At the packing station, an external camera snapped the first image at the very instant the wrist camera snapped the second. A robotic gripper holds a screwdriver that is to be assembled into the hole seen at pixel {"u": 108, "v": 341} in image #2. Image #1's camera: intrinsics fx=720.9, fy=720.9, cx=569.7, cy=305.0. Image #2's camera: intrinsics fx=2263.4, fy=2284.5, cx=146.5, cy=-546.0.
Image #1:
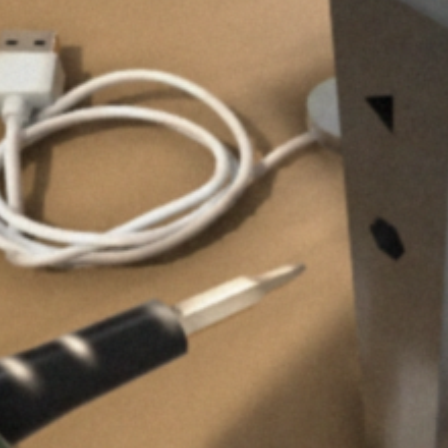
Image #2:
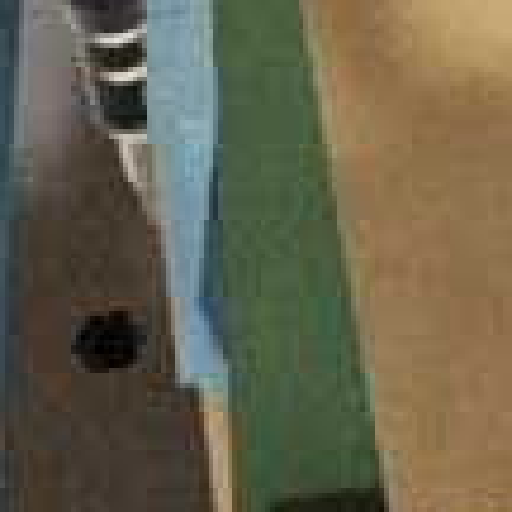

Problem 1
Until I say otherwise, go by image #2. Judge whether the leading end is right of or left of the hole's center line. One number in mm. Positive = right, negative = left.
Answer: 6.6

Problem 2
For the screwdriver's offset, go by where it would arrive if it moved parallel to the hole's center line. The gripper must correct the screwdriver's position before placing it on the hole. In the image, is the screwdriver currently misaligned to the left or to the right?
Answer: To the right

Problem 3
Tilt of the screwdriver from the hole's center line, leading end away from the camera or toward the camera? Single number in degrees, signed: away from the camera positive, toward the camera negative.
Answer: 11

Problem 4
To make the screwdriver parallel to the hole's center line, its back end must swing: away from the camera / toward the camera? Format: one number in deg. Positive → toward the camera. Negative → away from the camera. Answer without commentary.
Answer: -11

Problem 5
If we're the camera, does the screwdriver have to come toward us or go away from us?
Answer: toward us
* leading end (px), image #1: x=303, y=266
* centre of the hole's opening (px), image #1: x=386, y=238
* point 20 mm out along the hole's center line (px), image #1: x=257, y=324
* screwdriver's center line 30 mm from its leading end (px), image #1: x=57, y=378
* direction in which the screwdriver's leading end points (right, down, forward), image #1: [0.54, -0.41, 0.73]
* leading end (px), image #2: x=162, y=227
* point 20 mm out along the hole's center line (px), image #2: x=72, y=178
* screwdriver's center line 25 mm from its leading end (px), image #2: x=127, y=59
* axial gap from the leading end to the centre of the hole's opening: 8.6 mm
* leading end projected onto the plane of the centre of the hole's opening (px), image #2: x=175, y=294
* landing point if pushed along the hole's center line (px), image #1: x=354, y=234

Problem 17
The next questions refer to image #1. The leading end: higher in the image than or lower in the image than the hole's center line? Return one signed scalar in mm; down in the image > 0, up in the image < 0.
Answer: -2.8
